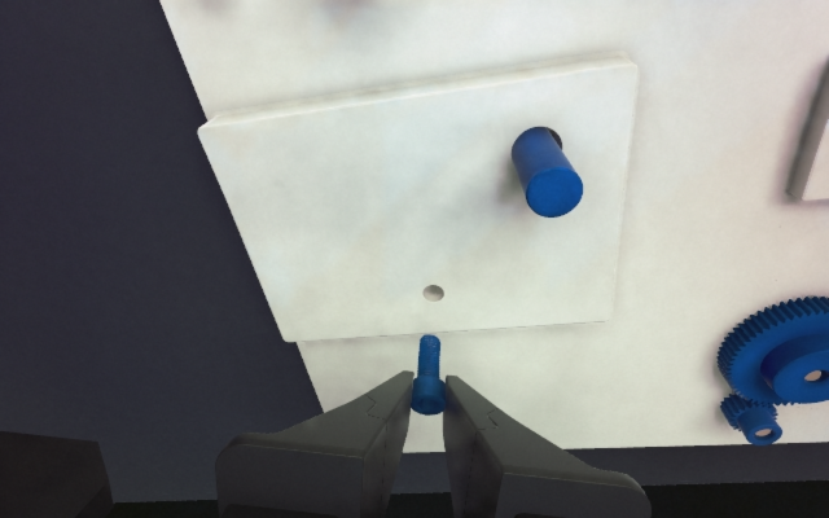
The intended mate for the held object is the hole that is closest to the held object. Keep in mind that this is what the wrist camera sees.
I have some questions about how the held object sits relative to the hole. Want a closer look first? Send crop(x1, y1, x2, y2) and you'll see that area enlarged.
crop(360, 270, 510, 420)
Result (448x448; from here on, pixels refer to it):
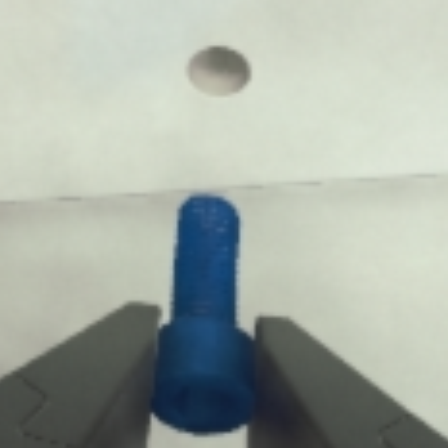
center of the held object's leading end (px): (209, 214)
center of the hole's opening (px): (218, 72)
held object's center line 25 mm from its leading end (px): (203, 383)
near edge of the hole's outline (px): (219, 47)
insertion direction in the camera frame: [0.07, -0.55, 0.83]
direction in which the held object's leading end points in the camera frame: [0.06, -0.63, 0.78]
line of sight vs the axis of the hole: 38 deg
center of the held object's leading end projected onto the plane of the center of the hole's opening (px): (217, 82)
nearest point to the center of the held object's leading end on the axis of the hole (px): (210, 204)
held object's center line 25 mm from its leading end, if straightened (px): (199, 370)
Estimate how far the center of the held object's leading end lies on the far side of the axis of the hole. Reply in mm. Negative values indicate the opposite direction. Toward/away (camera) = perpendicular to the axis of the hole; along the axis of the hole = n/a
2
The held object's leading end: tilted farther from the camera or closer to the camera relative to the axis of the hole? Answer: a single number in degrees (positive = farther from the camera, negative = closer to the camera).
-6
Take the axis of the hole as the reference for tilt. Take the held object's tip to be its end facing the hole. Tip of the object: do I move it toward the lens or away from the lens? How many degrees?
Away from the lens, 6°
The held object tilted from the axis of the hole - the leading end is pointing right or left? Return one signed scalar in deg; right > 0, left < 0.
-1
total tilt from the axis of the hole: 6 deg
